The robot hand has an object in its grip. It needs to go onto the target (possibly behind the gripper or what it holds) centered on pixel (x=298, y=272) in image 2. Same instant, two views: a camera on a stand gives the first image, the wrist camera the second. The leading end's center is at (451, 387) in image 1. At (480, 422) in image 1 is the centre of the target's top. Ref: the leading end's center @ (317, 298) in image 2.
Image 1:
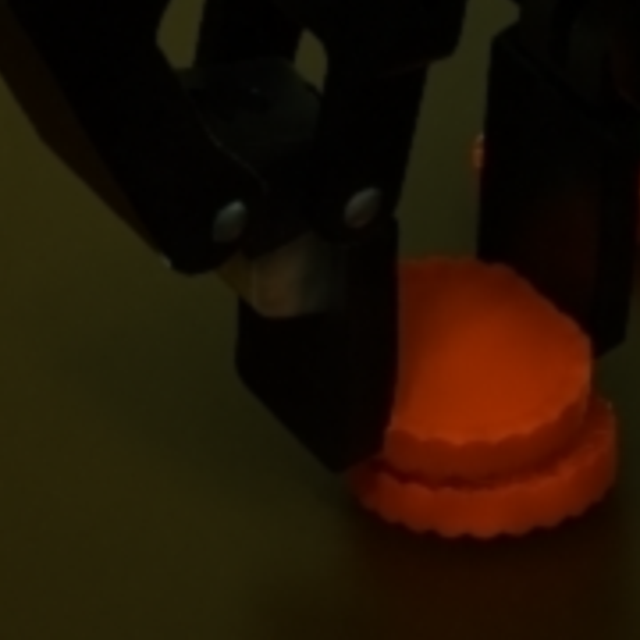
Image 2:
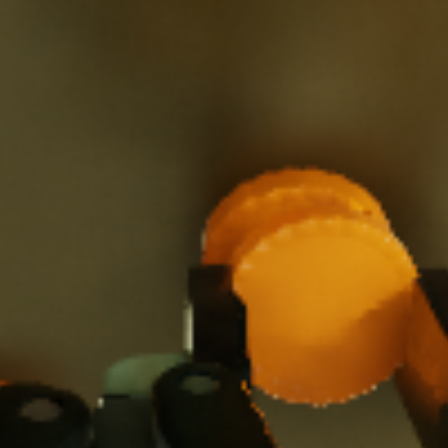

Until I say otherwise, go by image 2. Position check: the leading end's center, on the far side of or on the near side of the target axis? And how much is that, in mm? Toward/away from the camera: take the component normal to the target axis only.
2 mm to the far side
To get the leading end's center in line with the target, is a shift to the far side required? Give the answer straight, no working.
No
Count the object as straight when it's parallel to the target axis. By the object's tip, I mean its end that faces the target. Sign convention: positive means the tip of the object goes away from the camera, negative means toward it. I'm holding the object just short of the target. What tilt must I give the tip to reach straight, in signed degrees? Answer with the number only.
-14
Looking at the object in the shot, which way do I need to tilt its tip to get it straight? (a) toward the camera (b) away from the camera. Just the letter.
a
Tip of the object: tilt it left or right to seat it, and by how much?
Right by 6°
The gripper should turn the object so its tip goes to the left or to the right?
So the tip goes to the right.
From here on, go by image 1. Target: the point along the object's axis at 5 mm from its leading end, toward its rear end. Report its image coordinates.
(454, 356)
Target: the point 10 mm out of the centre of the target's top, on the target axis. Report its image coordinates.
(477, 347)
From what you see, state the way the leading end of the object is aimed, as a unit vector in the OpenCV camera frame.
[-0.05, 0.76, 0.65]
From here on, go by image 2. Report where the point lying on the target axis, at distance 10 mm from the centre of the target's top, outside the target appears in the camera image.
(301, 310)
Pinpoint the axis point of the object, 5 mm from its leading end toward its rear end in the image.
(322, 311)
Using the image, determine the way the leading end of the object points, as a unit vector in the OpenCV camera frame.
[0.02, -0.33, 0.94]
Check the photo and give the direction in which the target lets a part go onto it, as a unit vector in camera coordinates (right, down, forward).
[0.09, -0.56, 0.82]
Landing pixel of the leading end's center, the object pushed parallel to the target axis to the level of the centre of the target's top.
(316, 279)
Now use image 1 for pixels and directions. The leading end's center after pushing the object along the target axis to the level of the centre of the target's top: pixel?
(453, 426)
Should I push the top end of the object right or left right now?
Left
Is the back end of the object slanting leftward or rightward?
It slants rightward.
